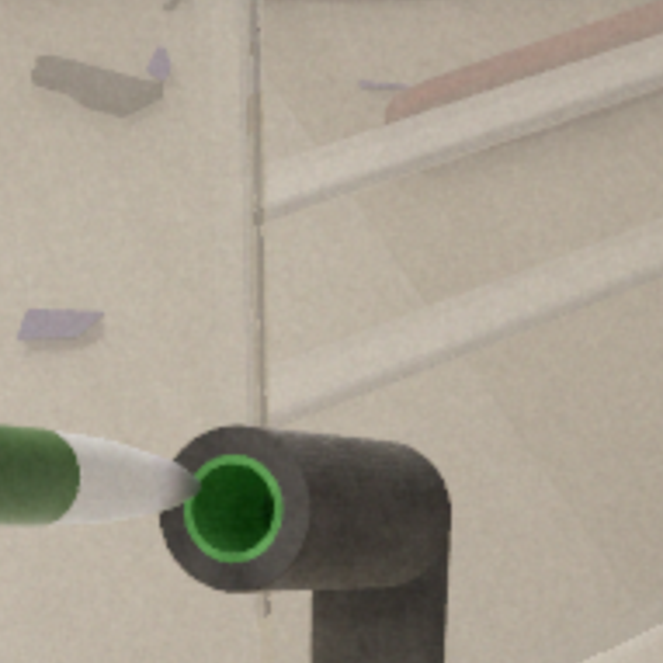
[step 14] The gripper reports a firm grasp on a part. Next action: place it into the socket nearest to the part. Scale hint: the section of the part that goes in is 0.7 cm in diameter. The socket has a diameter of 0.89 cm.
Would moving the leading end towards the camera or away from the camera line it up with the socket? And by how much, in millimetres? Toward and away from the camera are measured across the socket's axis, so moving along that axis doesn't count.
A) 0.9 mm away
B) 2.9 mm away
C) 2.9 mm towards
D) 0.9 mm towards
C
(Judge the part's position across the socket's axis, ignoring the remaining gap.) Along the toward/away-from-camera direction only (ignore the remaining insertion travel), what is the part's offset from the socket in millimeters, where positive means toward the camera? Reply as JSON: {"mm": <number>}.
{"mm": -2.9}
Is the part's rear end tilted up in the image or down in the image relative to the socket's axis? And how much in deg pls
0°
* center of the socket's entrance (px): (232, 508)
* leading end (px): (195, 486)
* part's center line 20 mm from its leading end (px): (101, 481)
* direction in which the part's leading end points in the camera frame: [0.54, 0.06, 0.84]
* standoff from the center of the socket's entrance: 2.6 mm
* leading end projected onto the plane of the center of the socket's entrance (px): (207, 487)
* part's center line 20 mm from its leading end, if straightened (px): (100, 481)
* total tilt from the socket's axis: 0°
